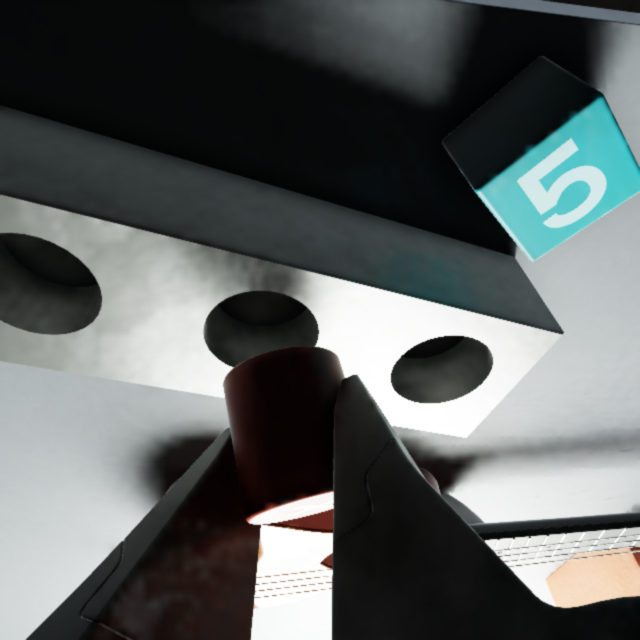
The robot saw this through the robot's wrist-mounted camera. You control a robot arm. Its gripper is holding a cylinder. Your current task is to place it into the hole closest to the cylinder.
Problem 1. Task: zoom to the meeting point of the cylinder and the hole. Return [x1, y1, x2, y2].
[110, 210, 460, 560]
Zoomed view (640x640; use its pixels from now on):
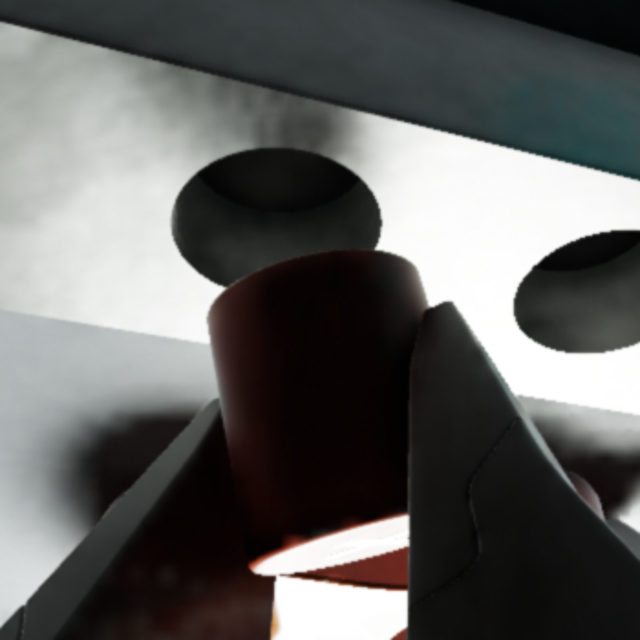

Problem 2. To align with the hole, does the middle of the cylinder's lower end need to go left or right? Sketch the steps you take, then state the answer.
Leading end at (314, 295), hole at (277, 228)
Gap along the axis ≈ 11.2 mm
Pushed straight in, it lands at (313, 237)
Its miss has a component of 36.5 px right
Scale that way ≈ 7.02 px/mm
Offset = 36.5 / 7.02 = 5.2 mm
=> Left

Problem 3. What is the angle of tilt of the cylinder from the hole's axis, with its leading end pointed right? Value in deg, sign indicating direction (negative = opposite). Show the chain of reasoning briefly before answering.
Leading end at (314, 295)
30 mm back along its center line: (365, 525)
If it were straight, that would be at (315, 502)
The difference has a component of 54.0 px right
At about 8.81 px/mm, that's 54.0 / 8.81 = 6.1 mm
Its rear end leans asin(6.1 / 30) = 12° that way, so its leading end points left
=> -12

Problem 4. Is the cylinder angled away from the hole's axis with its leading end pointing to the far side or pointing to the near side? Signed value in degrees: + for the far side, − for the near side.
-19

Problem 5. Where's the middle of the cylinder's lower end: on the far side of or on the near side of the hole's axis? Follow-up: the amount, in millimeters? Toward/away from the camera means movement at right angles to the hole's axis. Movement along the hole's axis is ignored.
Far side, 1.7 mm

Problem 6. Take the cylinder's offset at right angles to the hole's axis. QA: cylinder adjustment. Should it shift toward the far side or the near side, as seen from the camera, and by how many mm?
Near side, 1.7 mm
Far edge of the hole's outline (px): (277, 299)
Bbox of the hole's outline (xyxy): [170, 148, 381, 297]
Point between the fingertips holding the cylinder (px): (353, 362)
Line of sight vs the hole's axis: 44°
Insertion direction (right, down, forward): [-0.07, -0.67, 0.74]
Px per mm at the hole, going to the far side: 5.1
